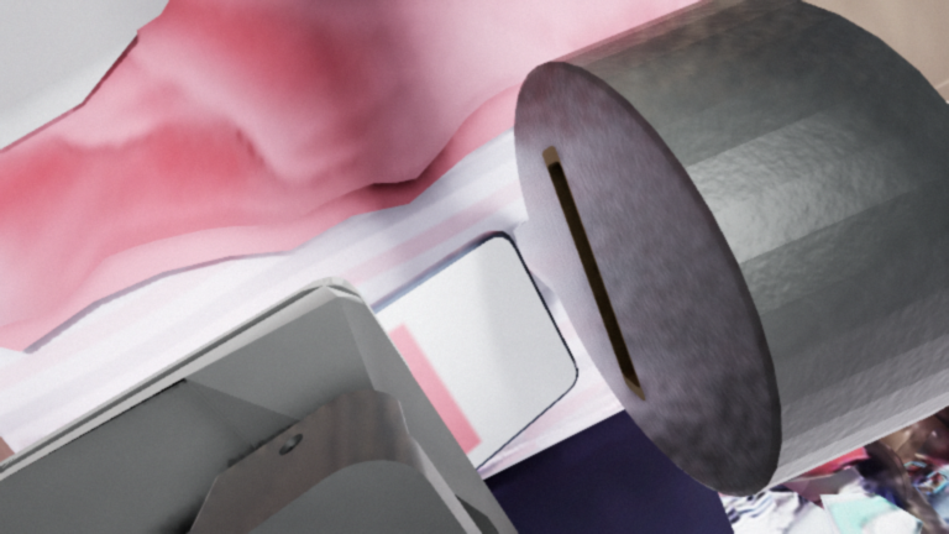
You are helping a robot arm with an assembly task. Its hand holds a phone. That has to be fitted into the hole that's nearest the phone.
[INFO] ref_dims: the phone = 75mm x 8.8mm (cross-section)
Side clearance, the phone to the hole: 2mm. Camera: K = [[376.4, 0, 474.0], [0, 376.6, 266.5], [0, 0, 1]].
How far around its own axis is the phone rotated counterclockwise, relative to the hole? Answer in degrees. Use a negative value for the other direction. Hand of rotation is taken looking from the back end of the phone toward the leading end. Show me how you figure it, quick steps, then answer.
Across its leading end, its midline runs from (505, 230) to (576, 369)
Matched to the hole, that would run from (501, 230) to (582, 371)
So it's rolled about 7° clockwise
So: -7
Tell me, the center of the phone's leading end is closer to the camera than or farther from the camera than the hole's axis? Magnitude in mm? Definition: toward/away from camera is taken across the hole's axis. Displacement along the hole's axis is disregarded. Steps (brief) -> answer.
Leading end at (543, 304), hole at (594, 277)
Gap along the axis ≈ 14.3 mm
Pushed straight in, it lands at (576, 290)
Its miss has a component of 21.4 px farther from the camera
Scale that way ≈ 0.77 px/mm
Offset = 21.4 / 0.77 = 27.8 mm
So: Farther, 27.8 mm
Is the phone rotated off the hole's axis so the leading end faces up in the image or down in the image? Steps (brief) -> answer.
Leading end at (543, 304)
50 mm back along its center line: (440, 381)
If it were straight, that would be at (427, 353)
The difference has a component of 29.8 px down in the image
At about 2.69 px/mm, that's 29.8 / 2.69 = 11.1 mm
Its back end leans asin(11.1 / 50) = 13° that way, so its leading end points up in the image
So: Up
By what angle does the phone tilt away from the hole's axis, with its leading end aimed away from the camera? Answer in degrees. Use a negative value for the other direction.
12
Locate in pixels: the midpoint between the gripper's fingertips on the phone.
(354, 437)
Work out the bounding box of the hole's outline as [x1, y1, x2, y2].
[546, 159, 641, 390]
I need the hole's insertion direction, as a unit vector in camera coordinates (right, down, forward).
[0.92, -0.38, 0.03]
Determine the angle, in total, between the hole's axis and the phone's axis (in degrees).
18 degrees
